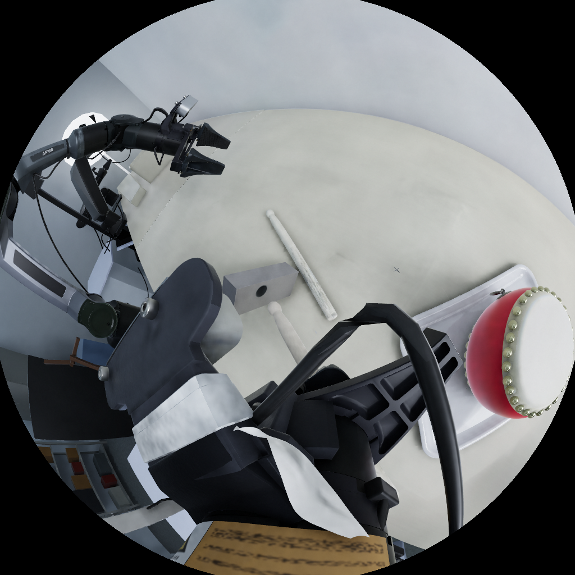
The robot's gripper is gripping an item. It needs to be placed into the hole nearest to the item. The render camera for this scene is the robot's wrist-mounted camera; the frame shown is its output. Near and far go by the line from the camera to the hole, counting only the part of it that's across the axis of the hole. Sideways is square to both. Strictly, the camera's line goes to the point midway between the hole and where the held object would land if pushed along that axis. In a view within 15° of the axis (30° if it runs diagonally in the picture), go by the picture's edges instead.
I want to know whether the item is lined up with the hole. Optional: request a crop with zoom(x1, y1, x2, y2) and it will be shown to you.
zoom(210, 270, 310, 370)
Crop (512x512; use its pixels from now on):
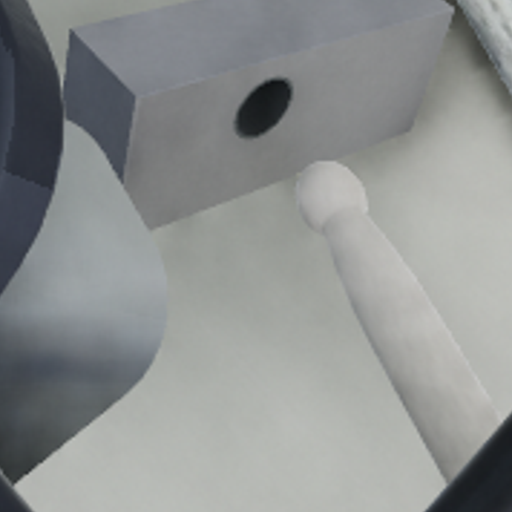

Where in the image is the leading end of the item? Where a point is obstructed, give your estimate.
(314, 170)

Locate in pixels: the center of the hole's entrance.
(264, 108)

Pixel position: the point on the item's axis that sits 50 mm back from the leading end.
(410, 340)

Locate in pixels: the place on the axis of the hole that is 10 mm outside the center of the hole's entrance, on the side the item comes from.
(292, 133)

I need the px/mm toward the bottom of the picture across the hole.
4.4

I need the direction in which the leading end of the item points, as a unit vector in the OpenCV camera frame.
[-0.42, -0.61, 0.67]

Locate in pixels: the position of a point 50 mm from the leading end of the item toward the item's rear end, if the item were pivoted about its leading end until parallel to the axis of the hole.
(476, 314)

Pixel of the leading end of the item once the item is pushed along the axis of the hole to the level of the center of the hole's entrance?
(261, 121)

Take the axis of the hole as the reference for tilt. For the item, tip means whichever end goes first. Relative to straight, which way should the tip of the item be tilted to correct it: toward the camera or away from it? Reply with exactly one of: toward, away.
toward

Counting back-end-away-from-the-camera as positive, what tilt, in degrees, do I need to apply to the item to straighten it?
14 degrees

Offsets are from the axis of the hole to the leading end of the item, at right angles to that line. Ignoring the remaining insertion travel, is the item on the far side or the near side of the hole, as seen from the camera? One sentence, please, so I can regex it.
It is on the far side.

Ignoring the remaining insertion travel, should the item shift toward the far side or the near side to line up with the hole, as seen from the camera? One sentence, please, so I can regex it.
It should shift toward the near side.

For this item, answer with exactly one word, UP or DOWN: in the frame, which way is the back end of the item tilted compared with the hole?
DOWN

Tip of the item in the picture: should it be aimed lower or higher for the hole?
lower

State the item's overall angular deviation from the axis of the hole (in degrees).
19°
